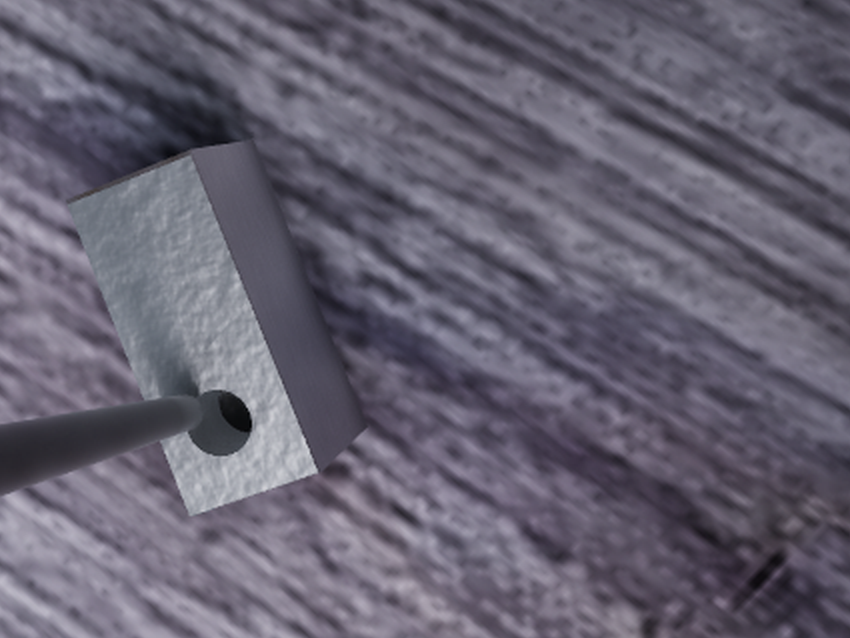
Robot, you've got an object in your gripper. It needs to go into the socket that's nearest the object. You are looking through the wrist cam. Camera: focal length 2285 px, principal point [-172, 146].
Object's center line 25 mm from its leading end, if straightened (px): [128, 449]
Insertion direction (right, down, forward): [0.37, -0.03, 0.93]
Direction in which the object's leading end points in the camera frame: [0.37, 0.05, 0.93]
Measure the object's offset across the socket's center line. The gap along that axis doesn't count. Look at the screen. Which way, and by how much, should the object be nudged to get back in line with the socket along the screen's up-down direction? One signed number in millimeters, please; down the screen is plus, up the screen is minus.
+1.1 mm
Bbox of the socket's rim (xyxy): [185, 389, 251, 456]
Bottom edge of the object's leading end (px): [186, 430]
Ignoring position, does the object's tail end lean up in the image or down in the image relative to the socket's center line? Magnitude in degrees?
4.8 degrees up
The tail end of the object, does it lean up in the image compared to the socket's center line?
Yes
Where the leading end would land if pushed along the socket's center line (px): [189, 411]
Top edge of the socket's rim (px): [218, 389]
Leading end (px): [187, 412]
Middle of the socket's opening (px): [218, 423]
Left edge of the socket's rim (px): [185, 421]
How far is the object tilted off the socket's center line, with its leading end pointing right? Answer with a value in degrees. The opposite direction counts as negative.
0.3
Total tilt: 4.8 degrees
